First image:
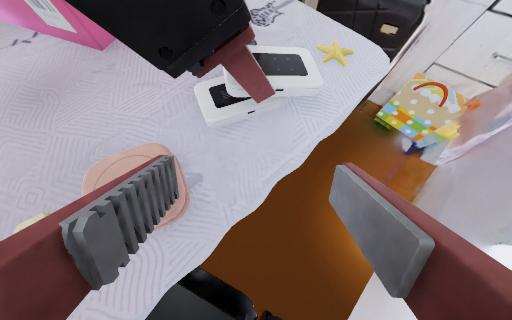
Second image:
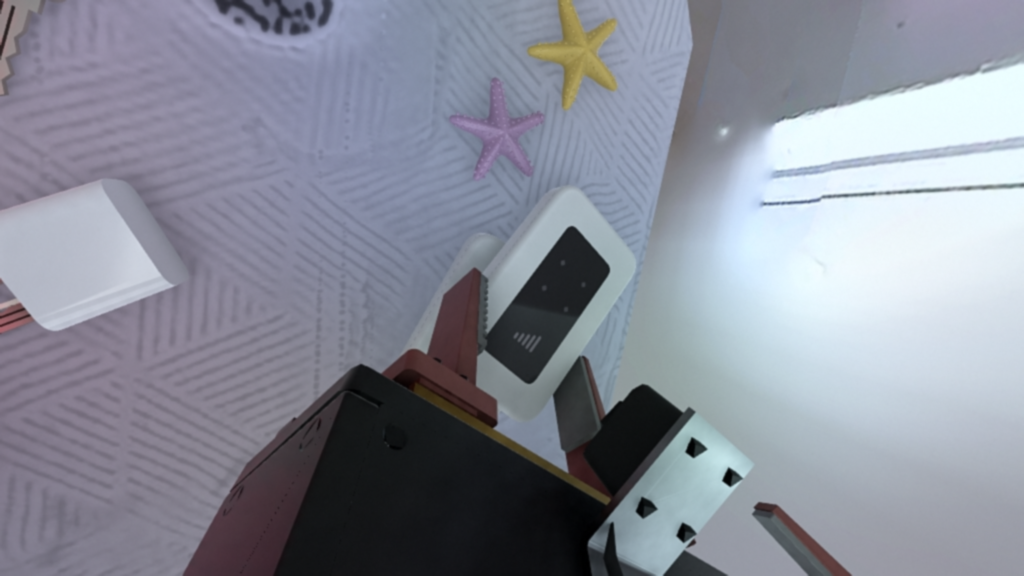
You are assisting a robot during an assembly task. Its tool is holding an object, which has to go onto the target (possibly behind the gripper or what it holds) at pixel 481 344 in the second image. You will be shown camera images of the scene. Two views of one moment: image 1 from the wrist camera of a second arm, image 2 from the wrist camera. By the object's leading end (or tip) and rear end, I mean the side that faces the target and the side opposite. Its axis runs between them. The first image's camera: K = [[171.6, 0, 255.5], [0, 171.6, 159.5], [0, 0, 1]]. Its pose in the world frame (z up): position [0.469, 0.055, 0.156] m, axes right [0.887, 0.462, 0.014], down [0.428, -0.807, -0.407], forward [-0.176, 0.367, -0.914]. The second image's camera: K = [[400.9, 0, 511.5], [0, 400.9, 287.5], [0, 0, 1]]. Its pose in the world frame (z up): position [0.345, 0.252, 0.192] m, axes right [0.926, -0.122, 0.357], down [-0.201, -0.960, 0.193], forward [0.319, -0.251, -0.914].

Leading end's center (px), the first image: [270, 76]
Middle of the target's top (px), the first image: [241, 89]
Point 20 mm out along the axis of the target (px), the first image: [239, 73]
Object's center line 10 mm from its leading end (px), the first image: [272, 67]
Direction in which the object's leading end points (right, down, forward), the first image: [-0.16, 0.42, 0.90]
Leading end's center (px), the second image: [534, 300]
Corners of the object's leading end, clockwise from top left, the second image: [554, 180], [623, 262], [515, 419], [420, 349]
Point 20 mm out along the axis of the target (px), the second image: [494, 358]
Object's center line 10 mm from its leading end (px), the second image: [546, 303]
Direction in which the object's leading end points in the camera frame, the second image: [-0.46, -0.09, 0.88]
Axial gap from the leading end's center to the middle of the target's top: 12.4 mm
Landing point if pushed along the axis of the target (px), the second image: [524, 294]
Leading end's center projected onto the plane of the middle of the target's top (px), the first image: [269, 85]

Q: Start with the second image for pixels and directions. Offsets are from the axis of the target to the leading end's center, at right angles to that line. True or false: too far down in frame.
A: False

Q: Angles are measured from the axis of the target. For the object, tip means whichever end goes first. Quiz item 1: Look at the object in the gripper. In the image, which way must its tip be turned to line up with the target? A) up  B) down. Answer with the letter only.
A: A

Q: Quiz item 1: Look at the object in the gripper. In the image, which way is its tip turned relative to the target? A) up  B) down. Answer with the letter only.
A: B

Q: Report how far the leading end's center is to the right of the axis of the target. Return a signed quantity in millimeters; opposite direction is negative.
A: 22.0

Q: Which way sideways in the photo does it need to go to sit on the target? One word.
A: left

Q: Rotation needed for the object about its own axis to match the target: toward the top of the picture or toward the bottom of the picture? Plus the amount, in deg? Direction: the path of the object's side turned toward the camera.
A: 12 degrees down
